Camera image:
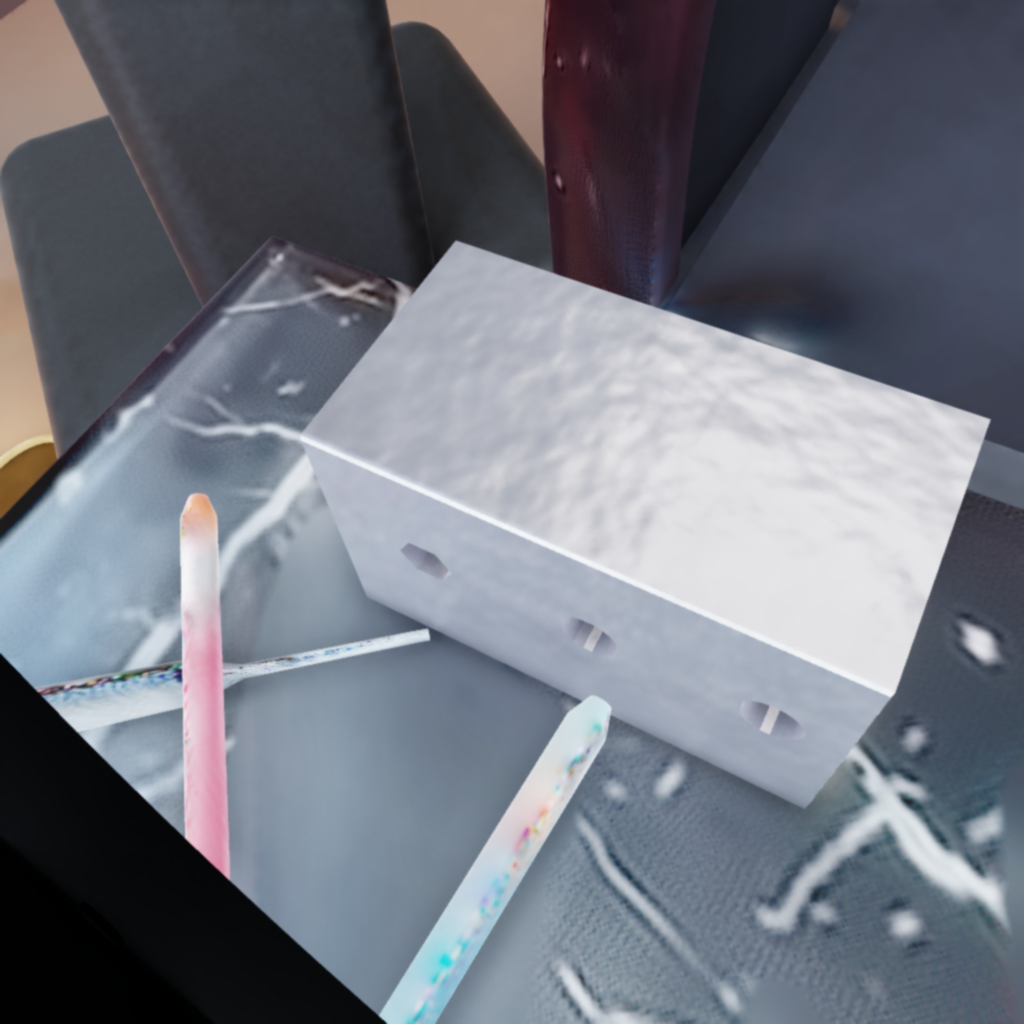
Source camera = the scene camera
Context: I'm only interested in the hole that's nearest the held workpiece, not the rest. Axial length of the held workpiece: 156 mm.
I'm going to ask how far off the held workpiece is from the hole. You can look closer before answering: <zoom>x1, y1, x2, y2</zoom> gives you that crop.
<zoom>480, 580, 800, 900</zoom>
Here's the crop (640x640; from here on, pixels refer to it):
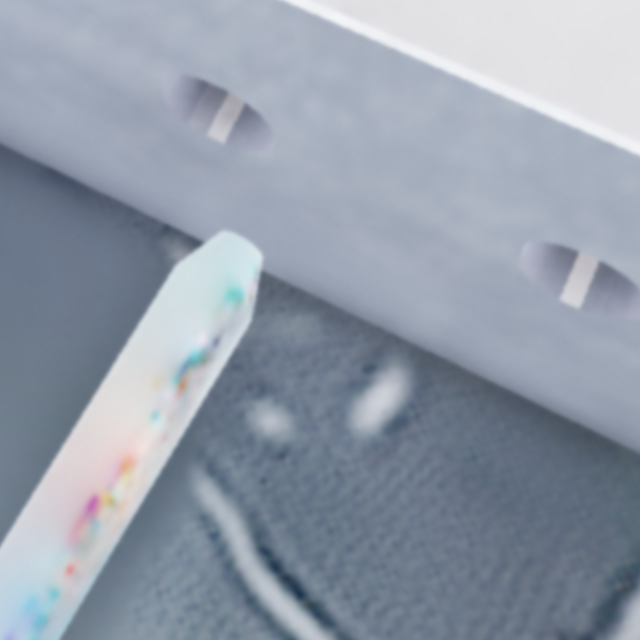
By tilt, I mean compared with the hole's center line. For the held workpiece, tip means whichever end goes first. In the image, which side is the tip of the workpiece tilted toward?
Right
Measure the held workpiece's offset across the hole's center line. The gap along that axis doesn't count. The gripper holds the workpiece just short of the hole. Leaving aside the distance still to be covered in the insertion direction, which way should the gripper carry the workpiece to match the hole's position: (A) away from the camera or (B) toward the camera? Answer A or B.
A
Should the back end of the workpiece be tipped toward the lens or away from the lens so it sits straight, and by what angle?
Away from the lens, 2°
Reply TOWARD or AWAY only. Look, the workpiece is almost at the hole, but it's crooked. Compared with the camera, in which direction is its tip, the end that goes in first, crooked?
AWAY
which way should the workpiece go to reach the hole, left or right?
left
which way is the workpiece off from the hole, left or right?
right
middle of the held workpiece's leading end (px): [240, 246]
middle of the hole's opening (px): [214, 112]
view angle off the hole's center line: 68°
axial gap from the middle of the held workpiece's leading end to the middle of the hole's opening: 9.8 mm
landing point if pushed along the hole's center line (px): [292, 146]
